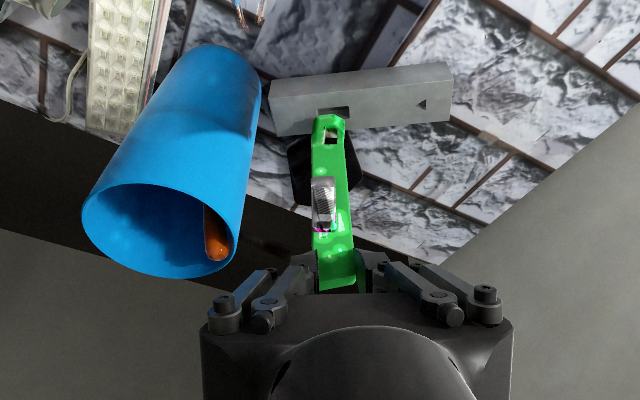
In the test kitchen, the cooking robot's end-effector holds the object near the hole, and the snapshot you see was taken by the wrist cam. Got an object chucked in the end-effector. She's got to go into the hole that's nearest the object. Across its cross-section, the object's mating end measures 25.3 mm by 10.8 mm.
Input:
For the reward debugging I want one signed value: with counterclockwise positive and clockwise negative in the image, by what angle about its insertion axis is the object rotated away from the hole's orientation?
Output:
-6°
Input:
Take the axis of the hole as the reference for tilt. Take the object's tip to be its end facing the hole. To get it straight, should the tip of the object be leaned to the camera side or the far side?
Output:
Lean it 3° to the far side.
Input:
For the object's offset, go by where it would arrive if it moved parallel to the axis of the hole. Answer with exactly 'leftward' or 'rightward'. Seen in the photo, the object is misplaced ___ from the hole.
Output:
leftward
